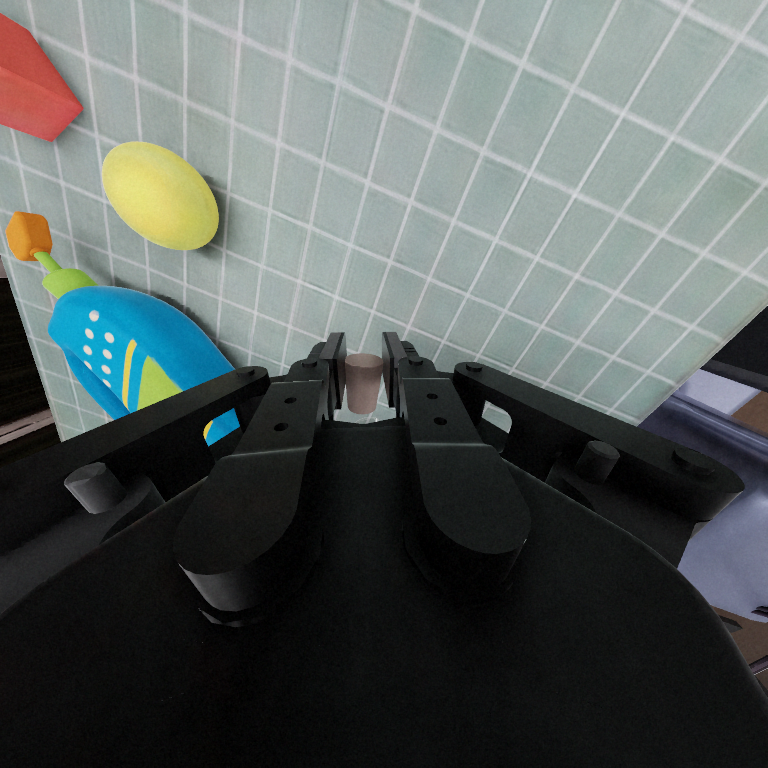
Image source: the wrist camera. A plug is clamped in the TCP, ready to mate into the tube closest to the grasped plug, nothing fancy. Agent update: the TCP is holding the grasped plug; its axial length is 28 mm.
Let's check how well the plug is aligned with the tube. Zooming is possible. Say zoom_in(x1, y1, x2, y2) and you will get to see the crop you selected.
zoom_in(290, 350, 420, 480)
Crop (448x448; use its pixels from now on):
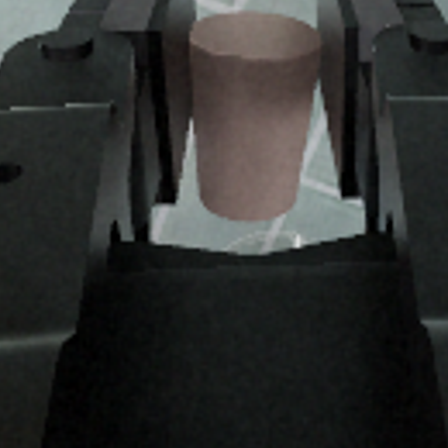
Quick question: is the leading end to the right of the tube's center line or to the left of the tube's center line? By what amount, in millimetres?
3.9 mm left
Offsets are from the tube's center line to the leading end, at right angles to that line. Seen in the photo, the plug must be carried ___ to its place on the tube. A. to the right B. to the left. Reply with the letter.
A
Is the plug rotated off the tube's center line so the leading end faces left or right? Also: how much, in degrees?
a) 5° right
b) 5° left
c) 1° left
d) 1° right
b
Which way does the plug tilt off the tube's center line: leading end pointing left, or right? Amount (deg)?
5° left
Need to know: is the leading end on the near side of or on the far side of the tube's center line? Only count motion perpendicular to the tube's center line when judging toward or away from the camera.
near side
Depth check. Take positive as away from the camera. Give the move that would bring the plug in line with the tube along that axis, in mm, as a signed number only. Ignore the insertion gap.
+5.1
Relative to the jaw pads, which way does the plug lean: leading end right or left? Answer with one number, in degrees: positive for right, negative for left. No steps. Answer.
-4
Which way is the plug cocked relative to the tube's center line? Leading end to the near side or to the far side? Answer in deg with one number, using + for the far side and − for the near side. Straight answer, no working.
1
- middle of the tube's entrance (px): (274, 261)
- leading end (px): (248, 196)
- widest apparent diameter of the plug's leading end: 99 px
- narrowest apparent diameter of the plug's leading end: 52 px
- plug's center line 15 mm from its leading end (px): (251, 111)
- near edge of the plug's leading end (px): (248, 224)
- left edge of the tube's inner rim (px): (225, 264)
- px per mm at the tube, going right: 5.8
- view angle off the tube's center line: 55°
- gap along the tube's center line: 16.1 mm
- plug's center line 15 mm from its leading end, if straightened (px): (243, 110)
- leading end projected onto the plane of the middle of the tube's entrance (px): (252, 280)
